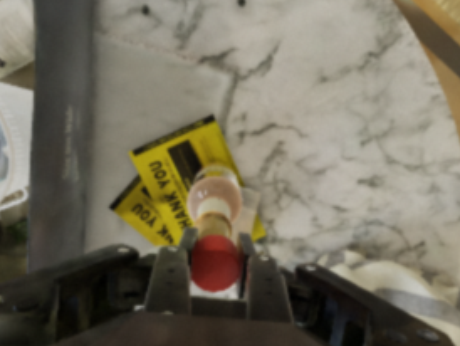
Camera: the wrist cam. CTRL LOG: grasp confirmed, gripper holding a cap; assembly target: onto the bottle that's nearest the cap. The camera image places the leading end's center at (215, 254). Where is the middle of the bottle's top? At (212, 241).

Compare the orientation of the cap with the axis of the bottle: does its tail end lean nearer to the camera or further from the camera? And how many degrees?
8° further
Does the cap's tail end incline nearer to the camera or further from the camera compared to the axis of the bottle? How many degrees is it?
8° further
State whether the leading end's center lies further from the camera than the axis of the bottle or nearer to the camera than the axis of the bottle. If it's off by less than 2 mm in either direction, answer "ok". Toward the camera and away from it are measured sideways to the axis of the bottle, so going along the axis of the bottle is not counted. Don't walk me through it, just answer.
nearer
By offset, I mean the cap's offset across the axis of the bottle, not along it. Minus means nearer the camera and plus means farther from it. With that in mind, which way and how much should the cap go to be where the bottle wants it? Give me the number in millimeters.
+7 mm
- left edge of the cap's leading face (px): (191, 254)
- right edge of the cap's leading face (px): (238, 255)
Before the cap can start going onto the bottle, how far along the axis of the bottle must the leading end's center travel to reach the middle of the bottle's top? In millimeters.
Hard to tell at this size: about 20 to 41 mm. A closer look would help.
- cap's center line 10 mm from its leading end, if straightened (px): (214, 263)
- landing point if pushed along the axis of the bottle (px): (215, 230)
